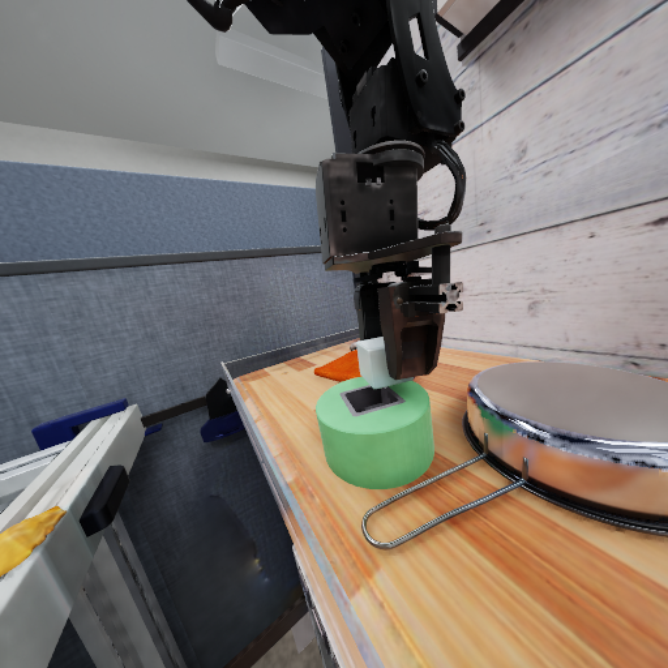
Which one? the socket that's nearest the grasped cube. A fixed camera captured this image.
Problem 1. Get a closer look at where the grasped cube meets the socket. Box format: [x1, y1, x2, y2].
[320, 350, 500, 530]
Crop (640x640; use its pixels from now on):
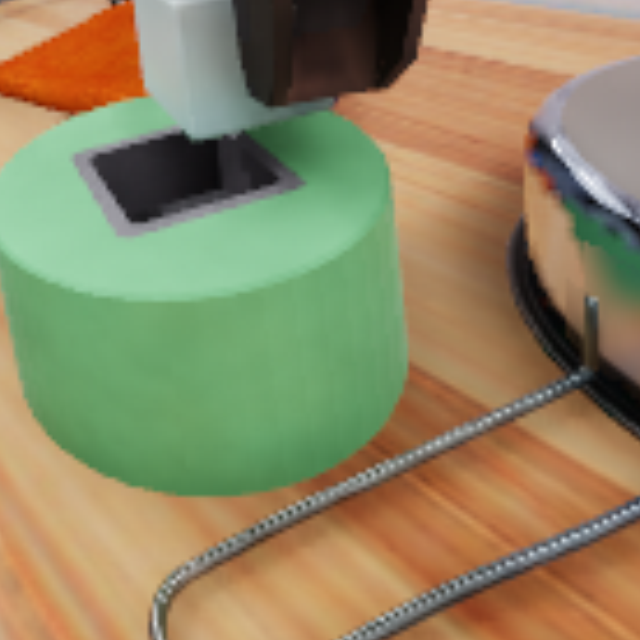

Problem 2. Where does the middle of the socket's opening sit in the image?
(178, 168)

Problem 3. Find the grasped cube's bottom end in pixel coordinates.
(233, 100)

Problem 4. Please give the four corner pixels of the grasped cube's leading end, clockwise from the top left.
(143, 91), (266, 63), (338, 111), (192, 146)

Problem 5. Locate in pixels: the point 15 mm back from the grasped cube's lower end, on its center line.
(223, 18)

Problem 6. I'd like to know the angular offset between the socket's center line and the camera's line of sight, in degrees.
61.9°

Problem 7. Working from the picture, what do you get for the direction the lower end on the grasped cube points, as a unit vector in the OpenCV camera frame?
[0.16, 0.97, 0.19]

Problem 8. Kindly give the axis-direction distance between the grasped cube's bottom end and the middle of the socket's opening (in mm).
11 mm

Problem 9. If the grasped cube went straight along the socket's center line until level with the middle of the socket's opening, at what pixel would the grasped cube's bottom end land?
(241, 156)

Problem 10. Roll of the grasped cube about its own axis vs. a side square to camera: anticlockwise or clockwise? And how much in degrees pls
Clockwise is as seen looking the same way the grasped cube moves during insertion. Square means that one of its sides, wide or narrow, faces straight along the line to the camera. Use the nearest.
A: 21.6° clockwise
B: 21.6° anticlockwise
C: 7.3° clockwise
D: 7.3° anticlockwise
B

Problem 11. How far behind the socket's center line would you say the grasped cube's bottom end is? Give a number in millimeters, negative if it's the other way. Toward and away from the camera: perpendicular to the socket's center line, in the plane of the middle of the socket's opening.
2

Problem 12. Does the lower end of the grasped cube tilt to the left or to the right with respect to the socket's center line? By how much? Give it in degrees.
Left, 0.9°

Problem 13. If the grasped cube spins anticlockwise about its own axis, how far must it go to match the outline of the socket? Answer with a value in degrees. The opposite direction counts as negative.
1.7

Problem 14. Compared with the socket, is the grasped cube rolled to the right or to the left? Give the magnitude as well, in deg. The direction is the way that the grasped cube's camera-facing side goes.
Left, 1.7°
